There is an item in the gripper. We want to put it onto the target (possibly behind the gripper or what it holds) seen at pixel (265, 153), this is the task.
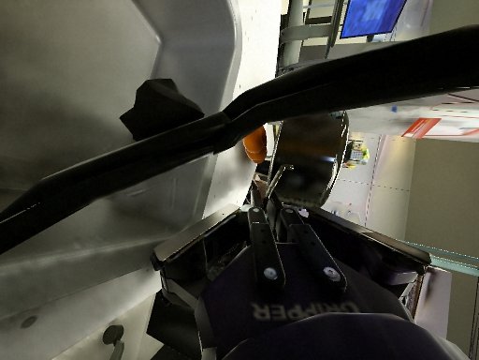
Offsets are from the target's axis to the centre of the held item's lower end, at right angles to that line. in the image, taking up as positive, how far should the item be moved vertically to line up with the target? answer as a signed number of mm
-2.2 mm

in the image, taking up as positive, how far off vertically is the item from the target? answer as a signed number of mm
+2.2 mm

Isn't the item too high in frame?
Yes

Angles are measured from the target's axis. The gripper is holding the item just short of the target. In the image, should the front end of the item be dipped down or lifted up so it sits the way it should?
down

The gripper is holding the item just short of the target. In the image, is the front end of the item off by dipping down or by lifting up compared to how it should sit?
up
